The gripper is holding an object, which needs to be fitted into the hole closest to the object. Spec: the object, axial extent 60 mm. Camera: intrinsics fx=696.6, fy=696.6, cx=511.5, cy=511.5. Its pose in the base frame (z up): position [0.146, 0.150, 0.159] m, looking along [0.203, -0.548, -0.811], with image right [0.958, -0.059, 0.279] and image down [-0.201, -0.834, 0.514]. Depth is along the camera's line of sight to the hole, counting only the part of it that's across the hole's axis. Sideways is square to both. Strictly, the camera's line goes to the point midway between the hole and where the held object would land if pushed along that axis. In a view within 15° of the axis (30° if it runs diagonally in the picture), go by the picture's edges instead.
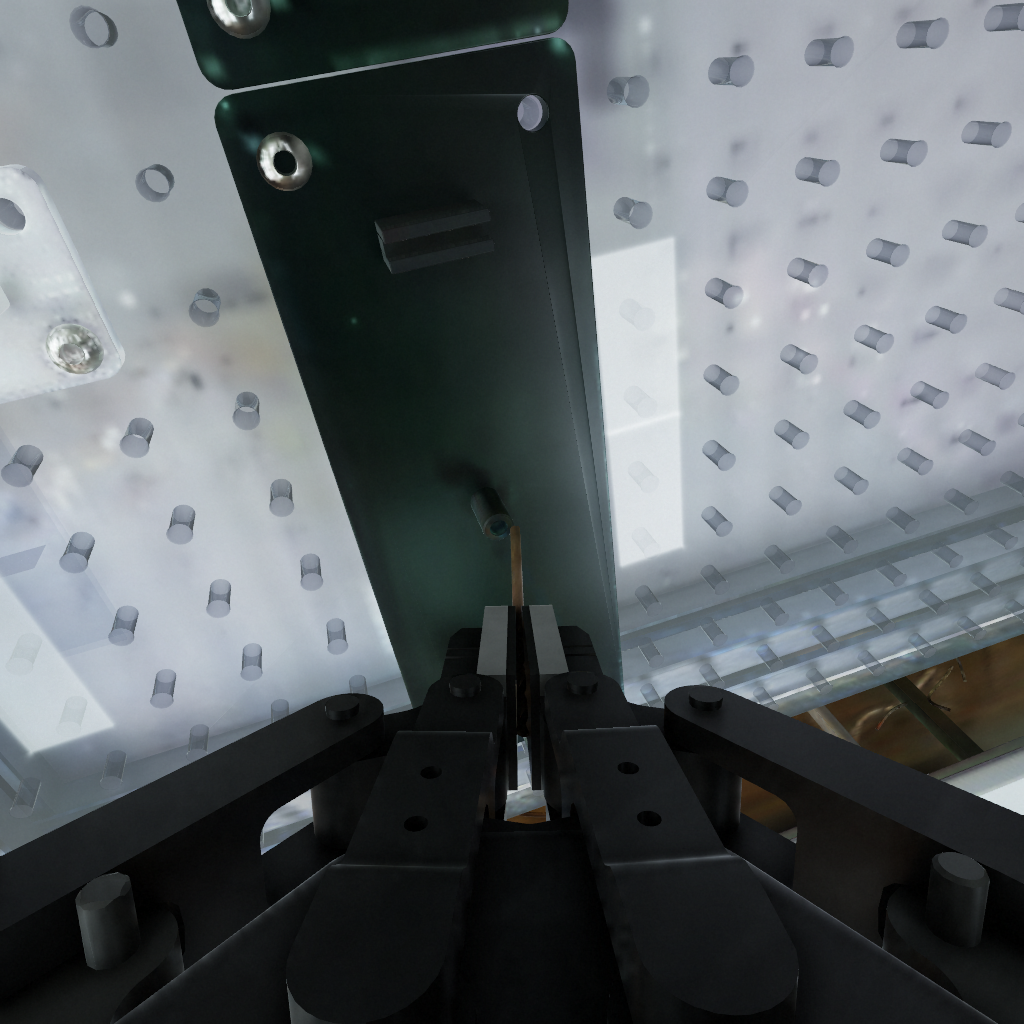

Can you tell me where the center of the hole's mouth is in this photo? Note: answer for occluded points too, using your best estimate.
[498, 528]

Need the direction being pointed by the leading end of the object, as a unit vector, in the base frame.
[0.26, 0.09, -0.96]

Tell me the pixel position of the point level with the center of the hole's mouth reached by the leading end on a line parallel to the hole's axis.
[514, 527]

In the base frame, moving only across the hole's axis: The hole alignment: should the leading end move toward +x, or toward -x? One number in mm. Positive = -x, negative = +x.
4.0

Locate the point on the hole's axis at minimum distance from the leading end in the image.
[499, 529]

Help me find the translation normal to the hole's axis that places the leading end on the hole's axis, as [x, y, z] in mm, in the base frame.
[-4.0, 0.7, 0.0]

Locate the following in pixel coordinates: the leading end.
[515, 528]

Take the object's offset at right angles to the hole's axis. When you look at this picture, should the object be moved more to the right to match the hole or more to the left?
left

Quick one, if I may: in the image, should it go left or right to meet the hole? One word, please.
left

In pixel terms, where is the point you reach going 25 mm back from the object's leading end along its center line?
[517, 600]

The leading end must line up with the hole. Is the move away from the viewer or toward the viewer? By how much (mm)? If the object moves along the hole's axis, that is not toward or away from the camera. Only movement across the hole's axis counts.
2.0 mm toward

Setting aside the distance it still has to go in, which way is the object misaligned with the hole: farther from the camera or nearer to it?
Farther

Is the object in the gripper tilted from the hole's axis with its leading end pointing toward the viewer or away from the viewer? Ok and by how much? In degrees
0°

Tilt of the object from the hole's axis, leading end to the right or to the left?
right

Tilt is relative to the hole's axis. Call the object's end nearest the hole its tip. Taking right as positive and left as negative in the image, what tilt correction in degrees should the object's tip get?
-16°

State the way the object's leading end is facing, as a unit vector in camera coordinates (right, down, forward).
[-0.02, -0.62, 0.78]

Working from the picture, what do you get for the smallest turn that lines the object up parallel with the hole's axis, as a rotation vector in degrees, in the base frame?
[-5, 15, 0]
